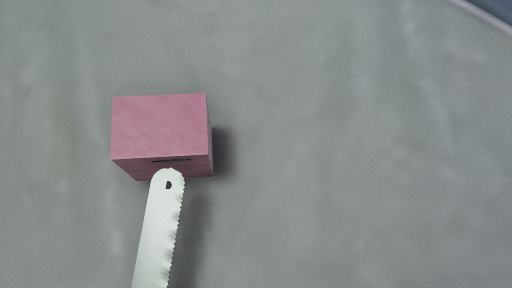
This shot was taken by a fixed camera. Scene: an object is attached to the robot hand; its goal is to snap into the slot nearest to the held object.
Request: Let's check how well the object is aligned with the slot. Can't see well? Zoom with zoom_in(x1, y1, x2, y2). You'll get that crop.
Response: zoom_in(80, 128, 240, 288)
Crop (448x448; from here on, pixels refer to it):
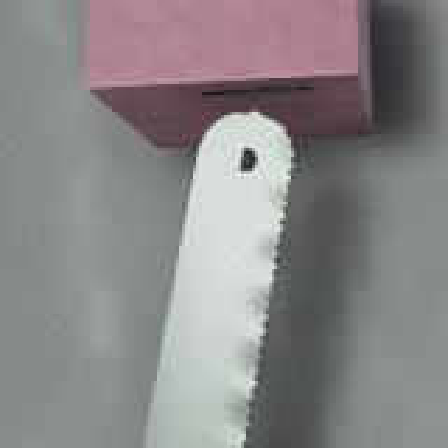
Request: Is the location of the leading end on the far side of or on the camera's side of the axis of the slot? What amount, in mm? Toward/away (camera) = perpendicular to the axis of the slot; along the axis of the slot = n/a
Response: Camera's side, 0.1 mm
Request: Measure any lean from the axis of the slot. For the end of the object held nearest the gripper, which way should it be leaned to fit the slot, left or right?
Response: right
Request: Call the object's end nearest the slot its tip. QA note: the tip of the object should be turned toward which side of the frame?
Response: Left
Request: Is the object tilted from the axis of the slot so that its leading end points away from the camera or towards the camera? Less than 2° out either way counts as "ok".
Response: Towards
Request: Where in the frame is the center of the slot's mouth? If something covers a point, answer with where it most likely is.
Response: (254, 90)
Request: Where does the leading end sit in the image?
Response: (255, 111)
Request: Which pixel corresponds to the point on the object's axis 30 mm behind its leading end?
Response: (210, 363)
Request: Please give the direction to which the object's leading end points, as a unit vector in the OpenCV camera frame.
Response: [0.13, -0.97, 0.20]
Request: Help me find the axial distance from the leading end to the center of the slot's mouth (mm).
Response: 2.7 mm
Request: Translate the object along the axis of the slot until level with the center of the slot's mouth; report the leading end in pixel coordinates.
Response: (255, 90)
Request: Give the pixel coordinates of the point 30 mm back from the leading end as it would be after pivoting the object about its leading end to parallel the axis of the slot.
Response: (256, 366)
